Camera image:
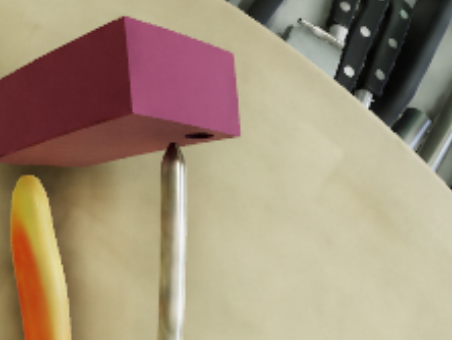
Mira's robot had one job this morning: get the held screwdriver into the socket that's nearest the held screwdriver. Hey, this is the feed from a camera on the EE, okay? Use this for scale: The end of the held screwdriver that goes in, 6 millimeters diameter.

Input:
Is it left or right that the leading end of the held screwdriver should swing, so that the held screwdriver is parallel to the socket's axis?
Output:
Left
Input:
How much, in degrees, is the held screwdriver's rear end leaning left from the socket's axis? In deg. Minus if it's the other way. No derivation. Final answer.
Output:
3.2
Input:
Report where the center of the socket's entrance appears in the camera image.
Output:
(199, 136)
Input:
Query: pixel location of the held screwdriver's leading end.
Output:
(173, 143)
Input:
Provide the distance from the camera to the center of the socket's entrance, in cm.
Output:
13.9 cm
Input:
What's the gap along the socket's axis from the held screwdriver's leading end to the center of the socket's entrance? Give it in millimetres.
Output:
1.6 mm
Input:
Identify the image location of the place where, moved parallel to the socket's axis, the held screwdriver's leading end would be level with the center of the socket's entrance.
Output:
(173, 136)
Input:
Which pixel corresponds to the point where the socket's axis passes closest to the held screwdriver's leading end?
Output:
(199, 142)
